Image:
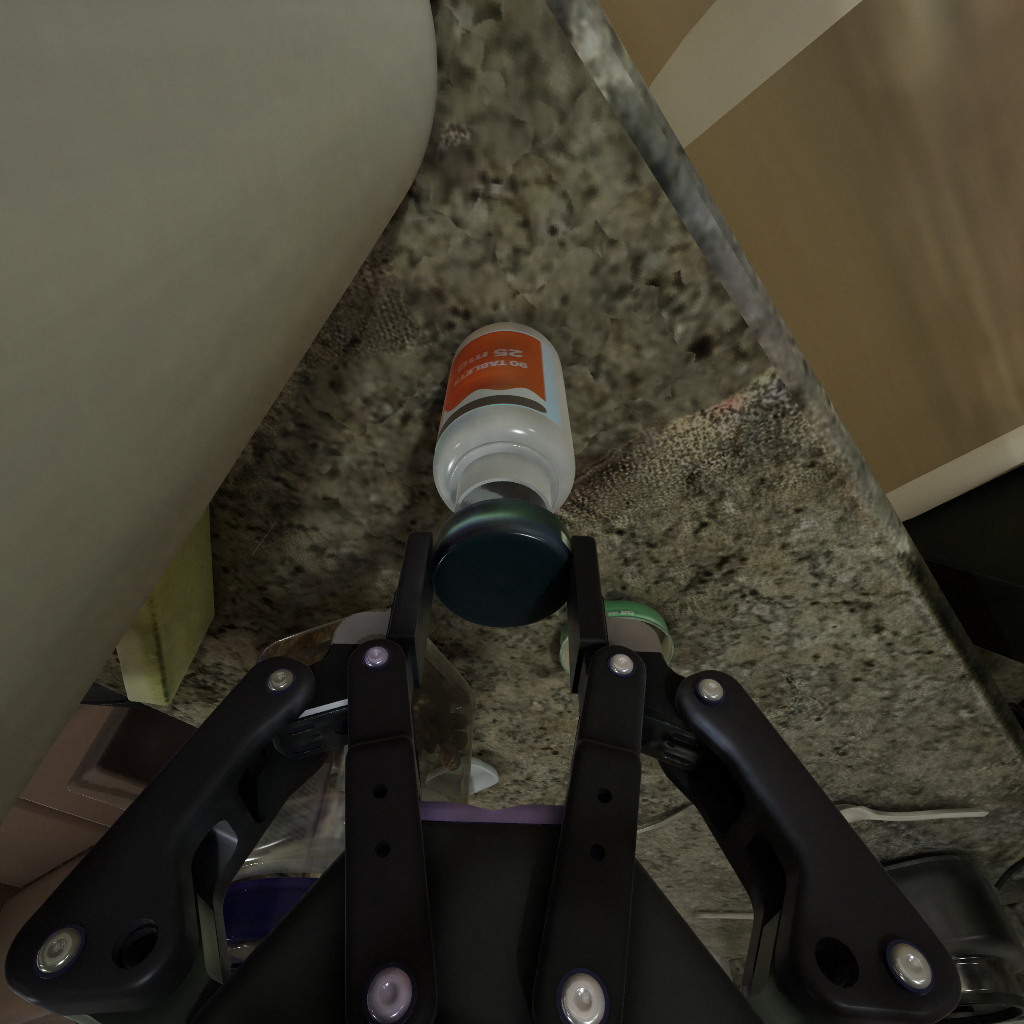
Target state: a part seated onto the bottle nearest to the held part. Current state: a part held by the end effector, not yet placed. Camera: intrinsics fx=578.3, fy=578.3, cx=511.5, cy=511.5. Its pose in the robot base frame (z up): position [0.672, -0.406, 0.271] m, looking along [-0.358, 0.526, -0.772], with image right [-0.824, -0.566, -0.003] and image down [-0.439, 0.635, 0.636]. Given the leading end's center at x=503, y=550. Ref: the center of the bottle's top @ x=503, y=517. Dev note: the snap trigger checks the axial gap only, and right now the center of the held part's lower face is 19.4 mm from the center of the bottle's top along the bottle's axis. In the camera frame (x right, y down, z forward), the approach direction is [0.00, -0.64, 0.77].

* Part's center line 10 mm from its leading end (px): x=503, y=575
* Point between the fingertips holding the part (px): x=503, y=556
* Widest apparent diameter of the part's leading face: 137 px
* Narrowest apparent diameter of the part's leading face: 99 px
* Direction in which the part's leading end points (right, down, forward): [-0.01, -0.64, 0.76]
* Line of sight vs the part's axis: 44 degrees
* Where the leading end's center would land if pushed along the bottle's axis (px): x=504, y=508
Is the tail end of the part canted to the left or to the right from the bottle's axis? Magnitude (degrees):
1 degree right
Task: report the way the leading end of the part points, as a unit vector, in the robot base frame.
[0.02, 0.00, -1.00]
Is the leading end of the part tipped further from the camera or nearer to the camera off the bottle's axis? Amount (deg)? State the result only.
1 degree nearer
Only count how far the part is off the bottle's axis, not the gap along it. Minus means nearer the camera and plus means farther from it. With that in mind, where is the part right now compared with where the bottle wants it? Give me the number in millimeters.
-4 mm
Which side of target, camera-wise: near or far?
Near.
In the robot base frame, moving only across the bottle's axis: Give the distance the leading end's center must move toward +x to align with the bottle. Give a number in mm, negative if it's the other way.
-2
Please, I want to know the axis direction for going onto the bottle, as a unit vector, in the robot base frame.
[0.00, 0.00, -1.00]
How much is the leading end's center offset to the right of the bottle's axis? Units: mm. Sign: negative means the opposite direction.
0
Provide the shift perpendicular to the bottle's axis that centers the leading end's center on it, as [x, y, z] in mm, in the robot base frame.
[-1.6, 3.3, 0.0]
